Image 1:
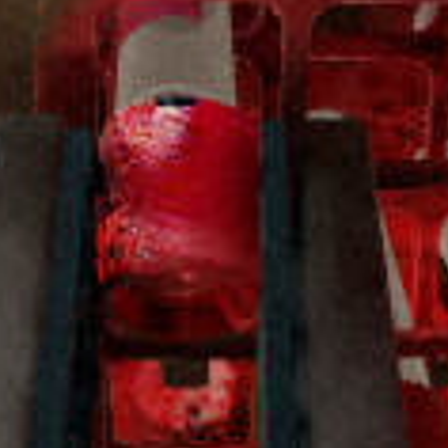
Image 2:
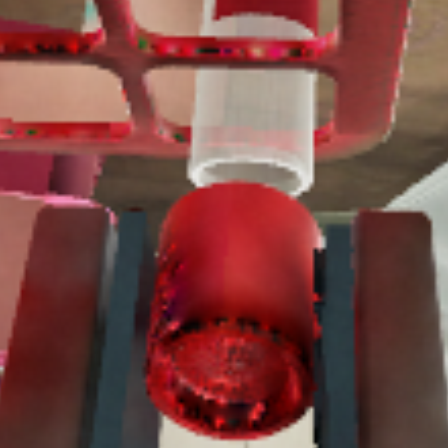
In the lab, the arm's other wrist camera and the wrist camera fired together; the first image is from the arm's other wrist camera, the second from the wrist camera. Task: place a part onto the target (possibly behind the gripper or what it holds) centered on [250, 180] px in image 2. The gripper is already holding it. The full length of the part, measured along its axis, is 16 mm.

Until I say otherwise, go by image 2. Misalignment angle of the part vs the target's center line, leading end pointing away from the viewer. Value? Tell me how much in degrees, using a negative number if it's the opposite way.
28

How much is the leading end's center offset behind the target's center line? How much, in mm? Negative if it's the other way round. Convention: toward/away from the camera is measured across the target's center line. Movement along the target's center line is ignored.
2.2
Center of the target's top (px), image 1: [175, 138]
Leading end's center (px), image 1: [183, 142]
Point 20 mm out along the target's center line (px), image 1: [174, 252]
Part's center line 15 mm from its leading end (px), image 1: [180, 291]
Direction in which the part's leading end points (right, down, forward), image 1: [-0.04, -0.86, 0.51]
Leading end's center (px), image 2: [241, 239]
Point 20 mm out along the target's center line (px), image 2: [237, 411]
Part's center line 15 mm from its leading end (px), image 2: [230, 373]
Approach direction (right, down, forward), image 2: [0.07, -0.87, 0.50]
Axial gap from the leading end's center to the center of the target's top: 4.9 mm
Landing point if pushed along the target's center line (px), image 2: [243, 188]
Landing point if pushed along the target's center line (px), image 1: [183, 117]

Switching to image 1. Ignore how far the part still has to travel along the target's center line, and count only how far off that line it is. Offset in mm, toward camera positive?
2.2 mm

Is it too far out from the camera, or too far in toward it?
Too far in toward the camera, 2.2 mm.
